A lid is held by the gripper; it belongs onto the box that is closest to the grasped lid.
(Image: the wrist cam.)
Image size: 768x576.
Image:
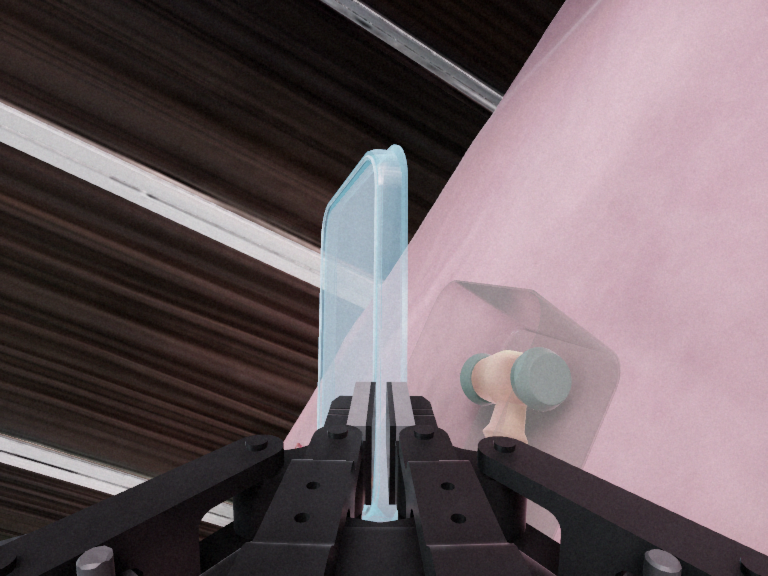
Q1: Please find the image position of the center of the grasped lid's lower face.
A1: (362, 329)
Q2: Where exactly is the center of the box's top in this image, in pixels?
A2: (431, 415)
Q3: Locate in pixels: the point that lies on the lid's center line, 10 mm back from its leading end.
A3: (341, 329)
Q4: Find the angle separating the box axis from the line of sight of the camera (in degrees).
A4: 64
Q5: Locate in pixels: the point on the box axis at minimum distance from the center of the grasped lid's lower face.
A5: (345, 381)
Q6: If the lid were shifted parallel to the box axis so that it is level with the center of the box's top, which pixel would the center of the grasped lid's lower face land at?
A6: (444, 364)
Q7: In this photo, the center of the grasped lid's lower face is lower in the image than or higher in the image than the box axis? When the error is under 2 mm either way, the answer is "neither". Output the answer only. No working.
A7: higher
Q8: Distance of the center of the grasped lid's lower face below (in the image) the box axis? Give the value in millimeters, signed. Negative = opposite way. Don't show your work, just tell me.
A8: -24
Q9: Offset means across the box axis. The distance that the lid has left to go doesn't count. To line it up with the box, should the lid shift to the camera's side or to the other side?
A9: the camera's side
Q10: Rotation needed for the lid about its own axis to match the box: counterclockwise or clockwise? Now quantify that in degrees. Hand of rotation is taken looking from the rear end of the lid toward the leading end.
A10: 10° clockwise
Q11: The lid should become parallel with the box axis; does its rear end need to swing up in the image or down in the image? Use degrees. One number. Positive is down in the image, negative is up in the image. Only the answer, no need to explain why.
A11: -22
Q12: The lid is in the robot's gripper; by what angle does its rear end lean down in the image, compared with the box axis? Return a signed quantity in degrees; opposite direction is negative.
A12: 22
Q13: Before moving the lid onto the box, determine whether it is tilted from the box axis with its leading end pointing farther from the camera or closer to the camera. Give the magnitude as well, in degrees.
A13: 1° farther
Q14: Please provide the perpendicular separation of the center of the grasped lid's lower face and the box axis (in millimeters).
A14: 25
